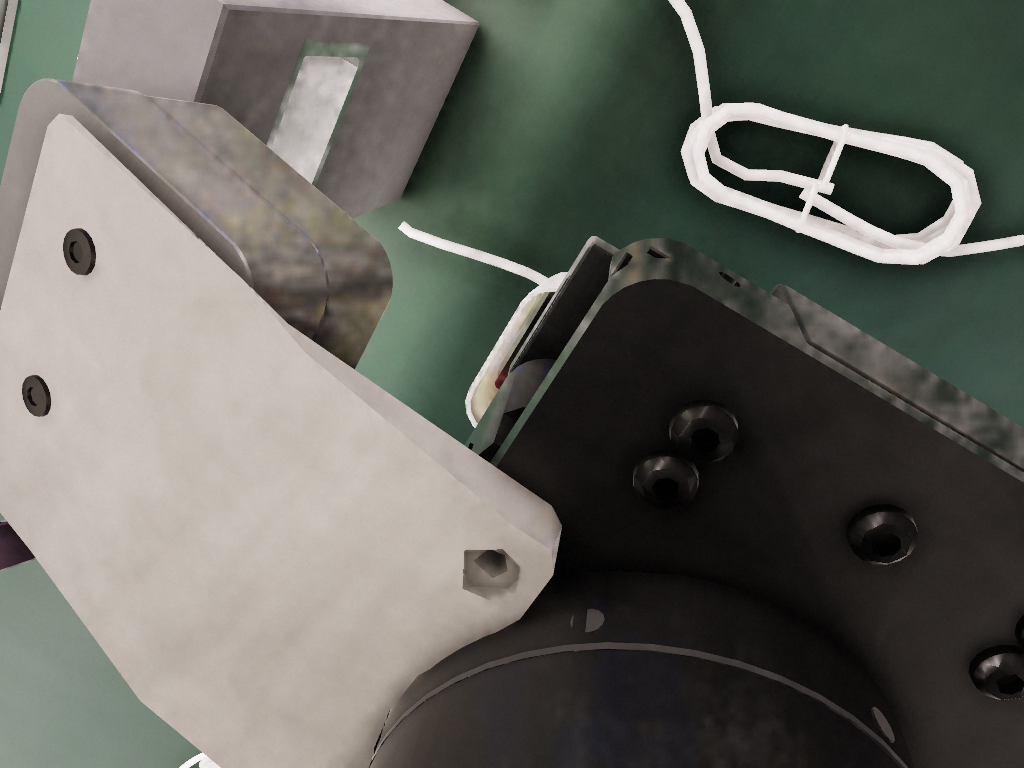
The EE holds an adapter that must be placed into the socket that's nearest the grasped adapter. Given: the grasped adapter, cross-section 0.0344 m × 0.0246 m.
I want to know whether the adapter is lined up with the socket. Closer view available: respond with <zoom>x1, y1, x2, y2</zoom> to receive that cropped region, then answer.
<zoom>0, 0, 570, 570</zoom>
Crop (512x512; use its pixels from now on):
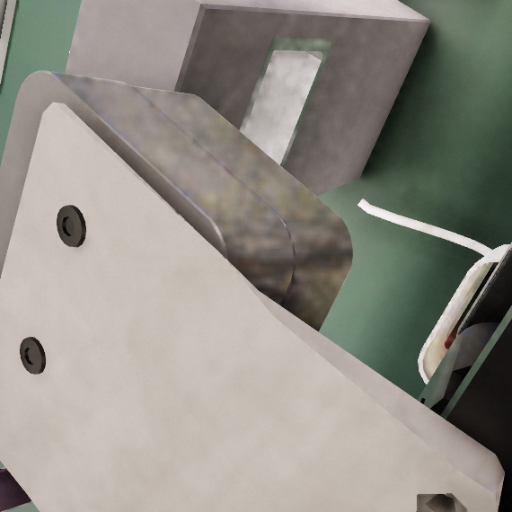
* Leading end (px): (455, 299)
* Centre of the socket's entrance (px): (274, 120)
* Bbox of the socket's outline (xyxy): [221, 48, 326, 195]
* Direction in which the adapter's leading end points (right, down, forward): [-0.85, -0.53, 0.02]
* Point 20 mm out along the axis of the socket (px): (346, 165)
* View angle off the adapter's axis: 86.4°
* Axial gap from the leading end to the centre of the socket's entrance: 57.8 mm
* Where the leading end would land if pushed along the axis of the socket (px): (245, 169)
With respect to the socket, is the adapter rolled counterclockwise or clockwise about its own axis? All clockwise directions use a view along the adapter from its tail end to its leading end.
Clockwise
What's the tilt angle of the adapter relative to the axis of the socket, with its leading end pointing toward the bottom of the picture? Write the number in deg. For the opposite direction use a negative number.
-0.5
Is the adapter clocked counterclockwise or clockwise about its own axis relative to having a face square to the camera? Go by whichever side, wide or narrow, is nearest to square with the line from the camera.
Counterclockwise
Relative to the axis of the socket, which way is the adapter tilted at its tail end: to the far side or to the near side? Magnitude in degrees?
0.7° to the far side
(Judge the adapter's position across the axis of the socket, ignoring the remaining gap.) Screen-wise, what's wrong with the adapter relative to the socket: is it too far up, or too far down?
It's too far down on the screen.
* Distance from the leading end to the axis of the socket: 13.1 mm
